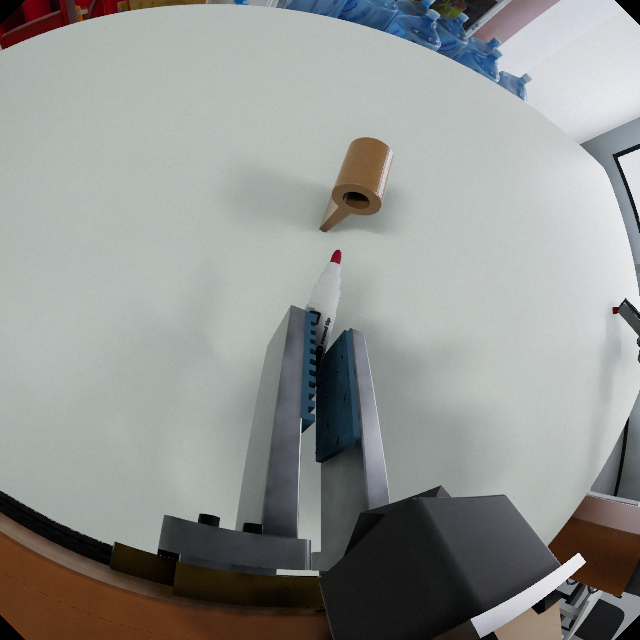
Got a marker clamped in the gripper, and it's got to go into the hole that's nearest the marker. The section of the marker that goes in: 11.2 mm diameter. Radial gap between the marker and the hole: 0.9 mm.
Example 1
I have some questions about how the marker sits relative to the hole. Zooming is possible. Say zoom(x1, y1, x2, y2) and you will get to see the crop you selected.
zoom(240, 140, 440, 340)
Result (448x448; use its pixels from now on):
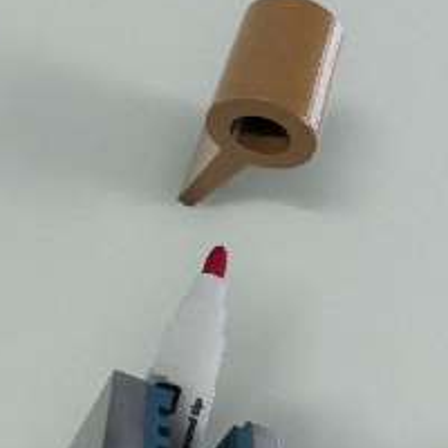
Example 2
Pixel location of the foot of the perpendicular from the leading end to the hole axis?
(224, 251)
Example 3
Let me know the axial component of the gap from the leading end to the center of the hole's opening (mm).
28.0 mm
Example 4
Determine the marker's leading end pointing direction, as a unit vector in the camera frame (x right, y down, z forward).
[0.28, -0.93, 0.23]
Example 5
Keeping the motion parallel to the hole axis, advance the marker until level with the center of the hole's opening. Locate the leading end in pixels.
(257, 130)
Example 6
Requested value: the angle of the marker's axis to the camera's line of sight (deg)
63°
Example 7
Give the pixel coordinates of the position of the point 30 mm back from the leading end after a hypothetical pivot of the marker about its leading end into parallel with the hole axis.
(174, 397)
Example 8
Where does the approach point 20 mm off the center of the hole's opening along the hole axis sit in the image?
(235, 215)
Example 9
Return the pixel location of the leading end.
(221, 246)
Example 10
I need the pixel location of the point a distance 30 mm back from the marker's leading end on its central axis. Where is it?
(176, 397)
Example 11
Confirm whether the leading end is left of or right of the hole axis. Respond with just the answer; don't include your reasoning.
Left
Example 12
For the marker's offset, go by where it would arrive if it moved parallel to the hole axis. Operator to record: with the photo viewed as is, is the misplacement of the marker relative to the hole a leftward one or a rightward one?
Leftward
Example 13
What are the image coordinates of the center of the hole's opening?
(260, 135)
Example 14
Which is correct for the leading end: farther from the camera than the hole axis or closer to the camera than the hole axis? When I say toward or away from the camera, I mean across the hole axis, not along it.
Closer
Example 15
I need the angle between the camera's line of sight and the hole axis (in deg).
54°
